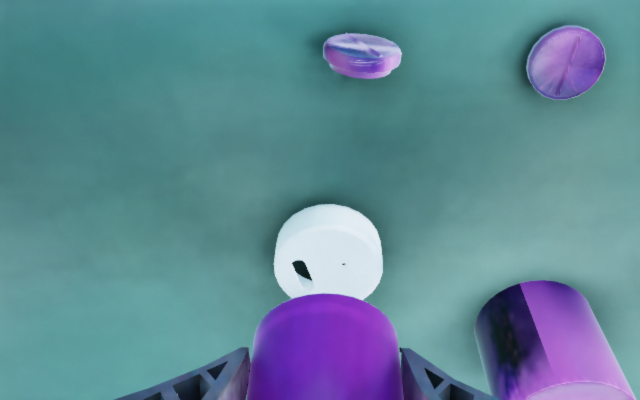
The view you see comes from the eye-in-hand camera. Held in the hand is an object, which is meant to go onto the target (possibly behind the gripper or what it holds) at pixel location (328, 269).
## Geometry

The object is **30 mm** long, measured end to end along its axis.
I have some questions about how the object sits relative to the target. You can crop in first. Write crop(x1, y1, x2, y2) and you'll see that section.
crop(170, 90, 480, 400)
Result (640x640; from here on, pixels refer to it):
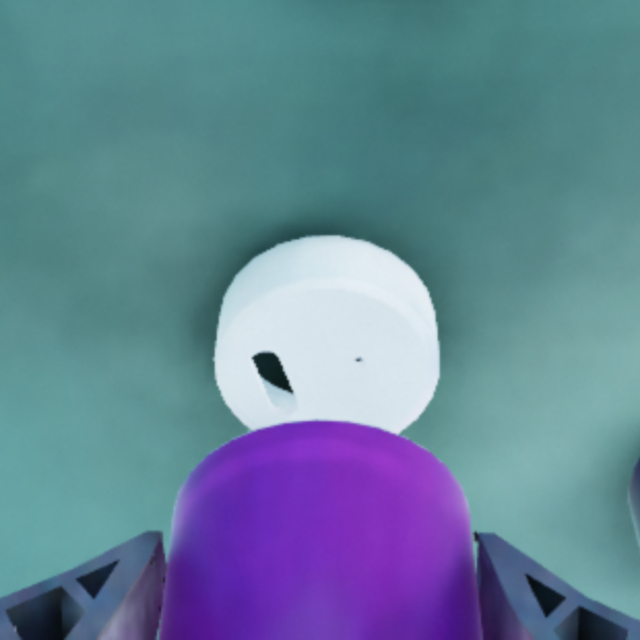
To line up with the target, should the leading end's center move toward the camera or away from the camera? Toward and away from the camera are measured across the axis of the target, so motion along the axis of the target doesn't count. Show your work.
Leading end at (321, 522), target at (327, 371)
Gap along the axis ≈ 17.1 mm
Pushed straight on, it lands at (322, 402)
Its miss has a component of 31.6 px away from the camera
Scale that way ≈ 7.64 px/mm
Offset = 31.6 / 7.64 = 4.1 mm
Answer: toward
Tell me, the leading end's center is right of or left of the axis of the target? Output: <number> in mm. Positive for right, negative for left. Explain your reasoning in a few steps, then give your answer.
Leading end at (321, 522), target at (327, 371)
Gap along the axis ≈ 17.1 mm
Pushed straight on, it lands at (322, 402)
Its miss has a component of 4.0 px left
Scale that way ≈ 9.77 px/mm
Offset = 4.0 / 9.77 = 0.4 mm
Answer: -0.4
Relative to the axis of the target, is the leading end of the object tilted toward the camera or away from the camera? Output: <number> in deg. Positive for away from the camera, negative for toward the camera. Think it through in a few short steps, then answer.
If it were straight, the object would be seen about 45° from end-on
It's seen about 50° from end-on
Its rear end leans 50 - 45 = 5° away from the camera, so its leading end points toward the camera
Answer: -5
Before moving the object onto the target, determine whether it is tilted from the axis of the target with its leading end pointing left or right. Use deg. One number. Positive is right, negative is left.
0
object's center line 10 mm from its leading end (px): (321, 612)
